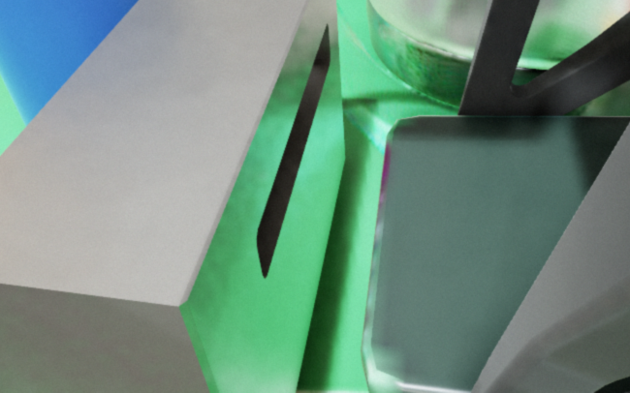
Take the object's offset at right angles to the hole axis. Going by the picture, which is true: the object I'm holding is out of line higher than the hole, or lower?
lower
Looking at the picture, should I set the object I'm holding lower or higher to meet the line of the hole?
higher
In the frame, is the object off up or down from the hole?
down
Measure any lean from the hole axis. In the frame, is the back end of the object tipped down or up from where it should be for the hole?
up
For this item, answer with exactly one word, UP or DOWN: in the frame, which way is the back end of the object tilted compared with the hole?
UP
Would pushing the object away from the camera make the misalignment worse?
No
